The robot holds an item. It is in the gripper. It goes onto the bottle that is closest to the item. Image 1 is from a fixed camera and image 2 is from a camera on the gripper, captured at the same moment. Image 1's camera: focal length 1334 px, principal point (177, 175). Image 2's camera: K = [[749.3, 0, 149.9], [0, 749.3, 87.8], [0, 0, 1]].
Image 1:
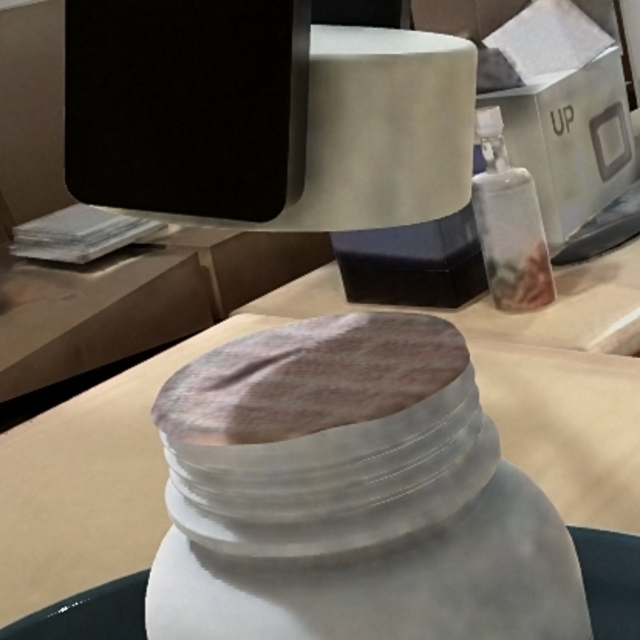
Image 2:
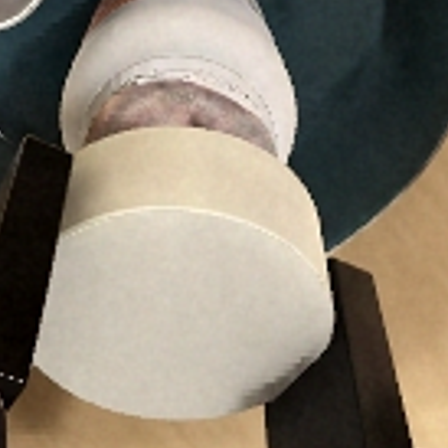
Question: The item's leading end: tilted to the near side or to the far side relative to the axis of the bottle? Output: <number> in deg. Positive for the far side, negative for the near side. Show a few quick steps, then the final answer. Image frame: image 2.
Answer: If it were straight, the item would be seen about 31° from end-on
It's seen about 45° from end-on
Its tail end leans 45 - 31 = 14° to the far side, so its leading end points to the near side
Final answer: -14
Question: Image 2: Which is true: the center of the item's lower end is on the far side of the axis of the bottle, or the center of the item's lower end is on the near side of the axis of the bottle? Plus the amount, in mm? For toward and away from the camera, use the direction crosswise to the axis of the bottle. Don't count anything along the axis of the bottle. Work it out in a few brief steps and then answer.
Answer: Image 2: leading end at (174, 239), bottle at (175, 177)
Image 1: leading end at (266, 188), bottle at (310, 369)
Let g be the gap along the axis, d the offset away from image 2's camera, and s the offset to the right in image 2
s ≈ -0.1 mm
In image 2 it looks 9.4 mm out along the axis: 0.45 g + 0.89 d = 9.4
In image 1 it looks 20.2 mm out along the axis: 0.94 g + 0.05 d + 0.34 s = 20.2
Solving: g = 21.5 mm, d = -0.3 mm
Final answer: 0.3 mm to the near side
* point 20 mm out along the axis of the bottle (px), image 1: (272, 201)
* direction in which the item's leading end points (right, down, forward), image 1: [-0.02, 0.98, 0.18]
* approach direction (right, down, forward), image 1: [0.23, 0.96, 0.19]
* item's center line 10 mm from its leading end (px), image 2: (172, 289)
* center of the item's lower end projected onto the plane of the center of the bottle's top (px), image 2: (174, 175)
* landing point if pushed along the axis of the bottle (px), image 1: (307, 370)
